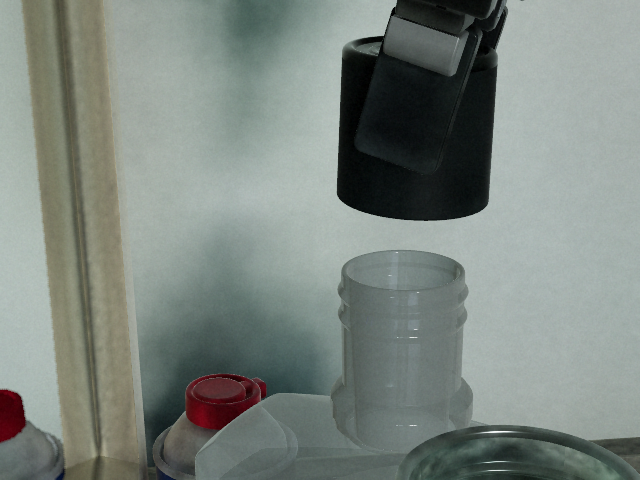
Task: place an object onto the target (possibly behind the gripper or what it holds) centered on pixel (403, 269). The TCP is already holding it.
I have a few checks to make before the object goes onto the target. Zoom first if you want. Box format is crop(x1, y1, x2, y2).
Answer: crop(290, 90, 540, 340)
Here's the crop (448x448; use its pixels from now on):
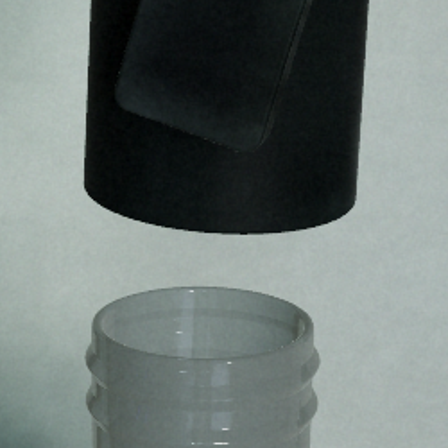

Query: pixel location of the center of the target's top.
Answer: (202, 320)

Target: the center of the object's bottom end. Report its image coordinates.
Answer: (218, 192)

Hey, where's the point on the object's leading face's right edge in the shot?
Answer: (357, 199)

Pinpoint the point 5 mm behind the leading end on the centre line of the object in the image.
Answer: (220, 160)

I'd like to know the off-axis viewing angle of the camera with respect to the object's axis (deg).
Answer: 73 degrees

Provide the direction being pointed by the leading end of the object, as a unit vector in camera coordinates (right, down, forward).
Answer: [-0.03, 0.94, 0.33]

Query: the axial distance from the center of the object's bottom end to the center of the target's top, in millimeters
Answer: 21.0 mm

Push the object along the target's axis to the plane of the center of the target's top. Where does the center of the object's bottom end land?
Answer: (217, 323)

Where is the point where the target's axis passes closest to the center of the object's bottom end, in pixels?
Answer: (204, 190)

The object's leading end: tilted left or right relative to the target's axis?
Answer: Left

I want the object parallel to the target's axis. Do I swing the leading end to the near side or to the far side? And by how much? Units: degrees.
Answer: Near side, 1 degree

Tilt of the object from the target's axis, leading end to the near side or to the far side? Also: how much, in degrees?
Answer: Far side, 1 degree
